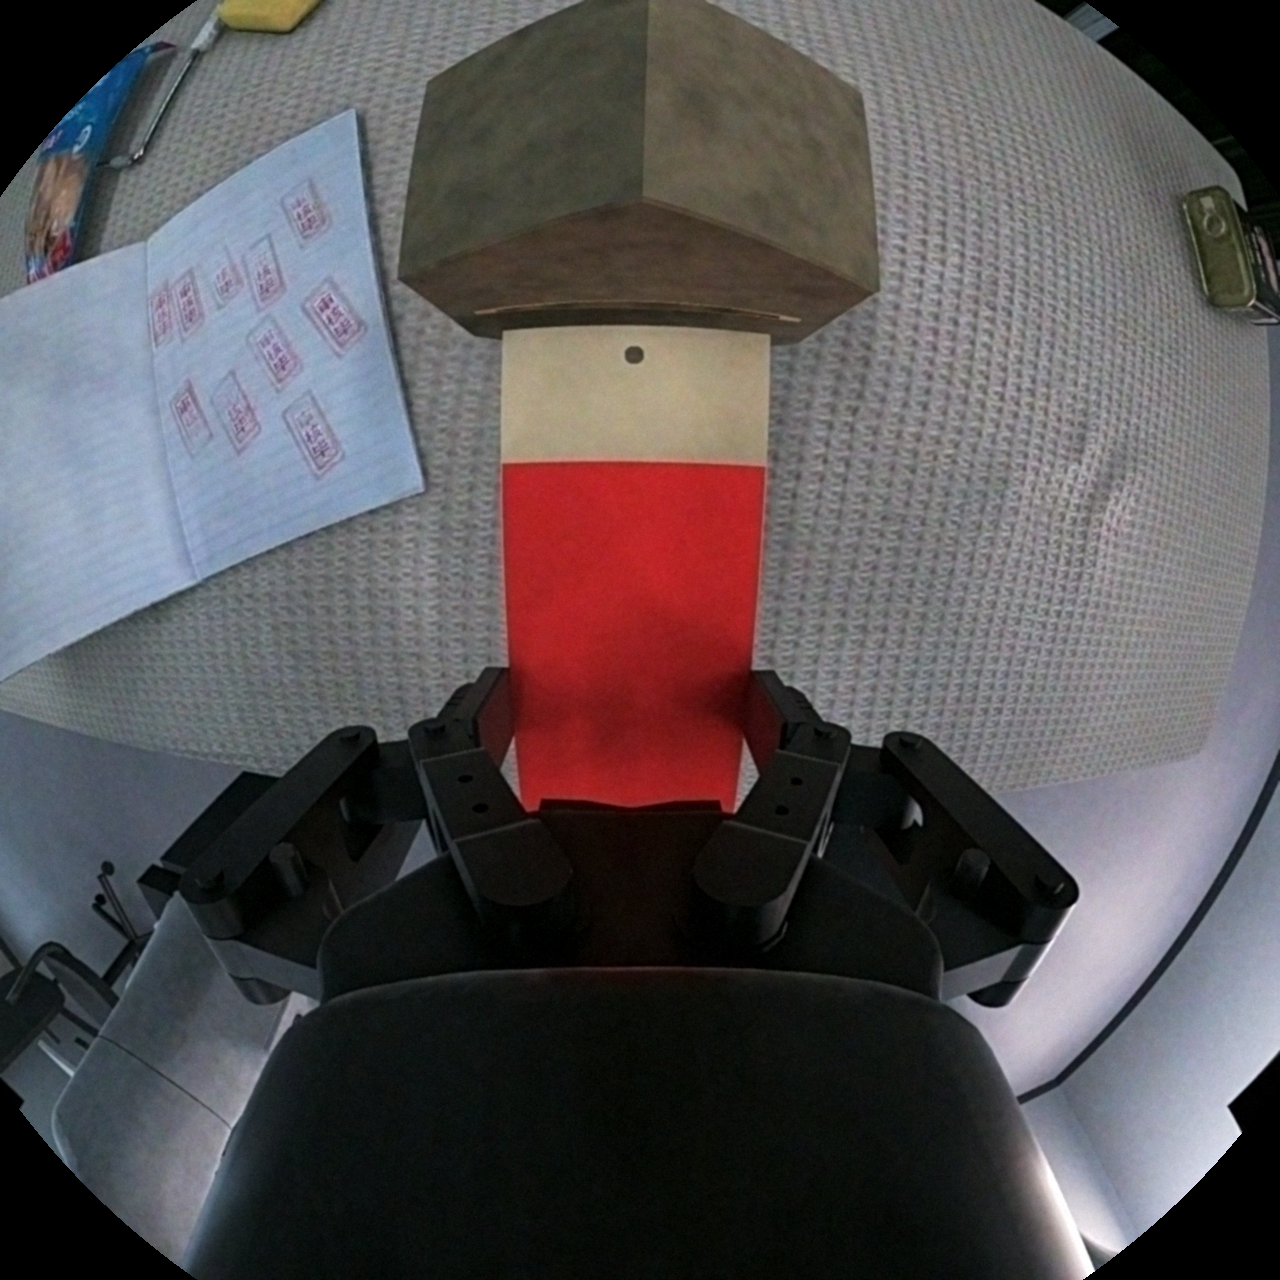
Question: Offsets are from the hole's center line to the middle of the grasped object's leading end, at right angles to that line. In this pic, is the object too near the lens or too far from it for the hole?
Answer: Too far
